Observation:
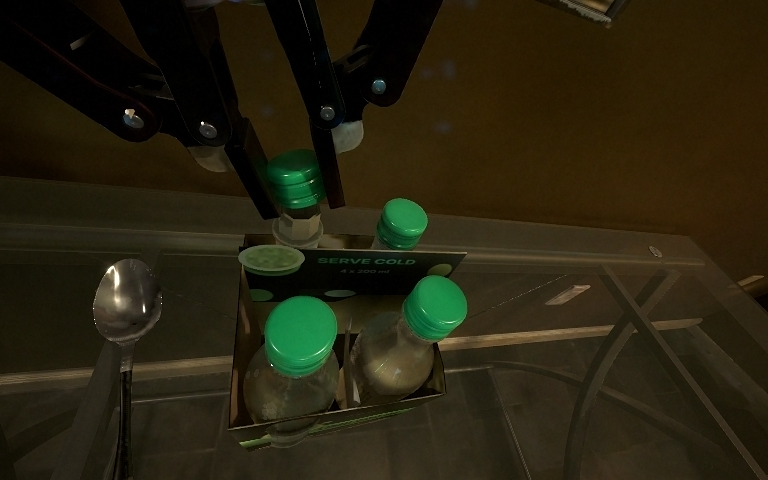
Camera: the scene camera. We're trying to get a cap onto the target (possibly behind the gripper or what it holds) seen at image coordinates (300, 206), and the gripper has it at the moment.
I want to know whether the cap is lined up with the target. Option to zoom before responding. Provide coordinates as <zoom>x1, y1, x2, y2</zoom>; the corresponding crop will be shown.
<zoom>260, 150, 360, 250</zoom>
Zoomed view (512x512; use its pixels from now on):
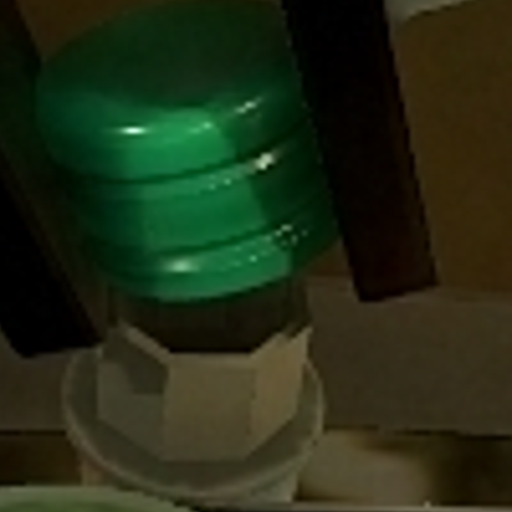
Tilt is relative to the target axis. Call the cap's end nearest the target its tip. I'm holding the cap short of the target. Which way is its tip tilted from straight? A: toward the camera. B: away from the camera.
A
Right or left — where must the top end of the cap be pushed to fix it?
It must be pushed to the right.
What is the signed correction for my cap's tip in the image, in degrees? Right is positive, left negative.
-20.0°
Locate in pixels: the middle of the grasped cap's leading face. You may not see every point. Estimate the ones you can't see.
(227, 223)
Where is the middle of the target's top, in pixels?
(206, 291)
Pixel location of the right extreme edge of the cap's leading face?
(363, 200)
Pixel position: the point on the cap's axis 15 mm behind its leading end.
(179, 75)
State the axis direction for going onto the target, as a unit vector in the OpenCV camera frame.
[-0.27, 0.62, 0.74]
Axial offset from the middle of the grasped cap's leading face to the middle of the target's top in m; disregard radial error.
0.0069 m
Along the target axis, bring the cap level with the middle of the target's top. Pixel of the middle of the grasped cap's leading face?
(222, 276)
